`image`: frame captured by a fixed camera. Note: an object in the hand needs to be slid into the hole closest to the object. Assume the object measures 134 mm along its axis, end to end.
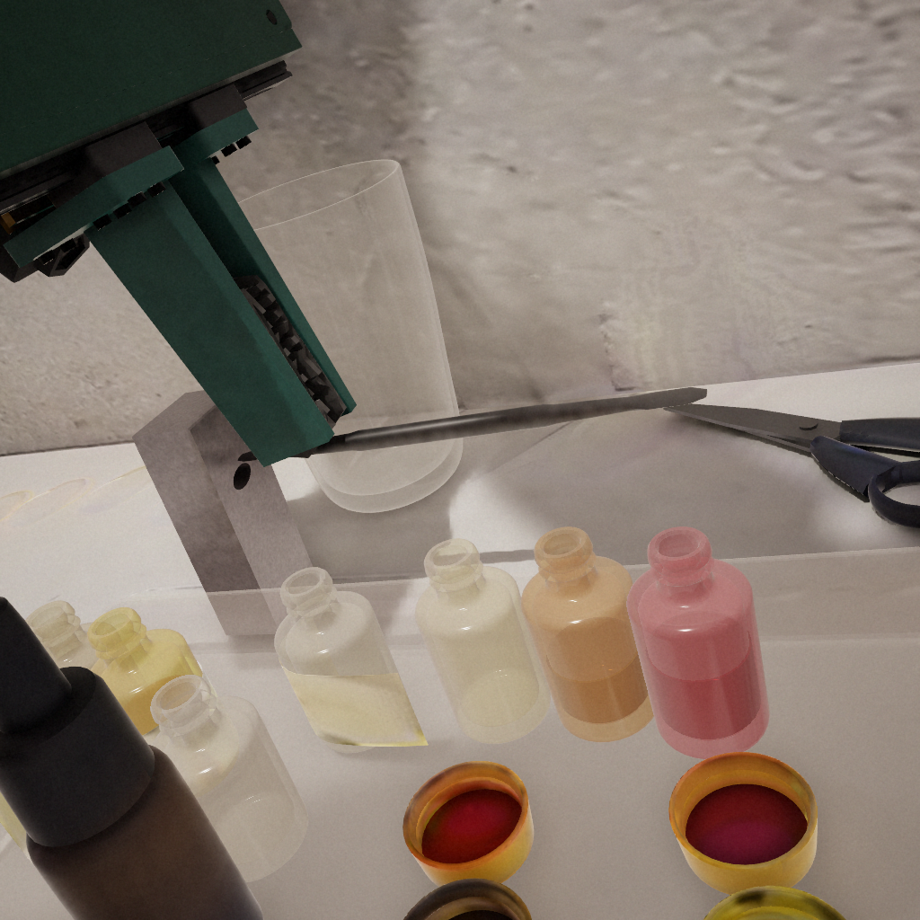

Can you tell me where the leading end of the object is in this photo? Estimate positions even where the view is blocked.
(240, 457)
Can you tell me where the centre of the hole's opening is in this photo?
(242, 476)
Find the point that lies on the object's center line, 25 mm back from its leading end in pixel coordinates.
(313, 447)
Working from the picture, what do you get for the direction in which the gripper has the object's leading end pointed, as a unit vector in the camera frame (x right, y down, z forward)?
[-0.91, 0.11, 0.39]
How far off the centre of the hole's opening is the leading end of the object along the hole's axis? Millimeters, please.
2.4 mm
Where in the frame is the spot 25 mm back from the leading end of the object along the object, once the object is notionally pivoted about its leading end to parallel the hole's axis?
(314, 448)
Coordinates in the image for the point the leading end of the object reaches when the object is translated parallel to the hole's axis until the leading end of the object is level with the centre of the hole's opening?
(234, 457)
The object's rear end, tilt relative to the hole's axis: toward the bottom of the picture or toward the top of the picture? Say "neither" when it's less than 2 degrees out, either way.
neither
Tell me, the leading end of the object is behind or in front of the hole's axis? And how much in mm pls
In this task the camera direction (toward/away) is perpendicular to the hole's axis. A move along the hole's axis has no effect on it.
in front, 2.9 mm
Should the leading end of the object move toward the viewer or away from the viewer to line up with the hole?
away
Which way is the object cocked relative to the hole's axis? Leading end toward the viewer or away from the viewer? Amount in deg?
away, 1 degree
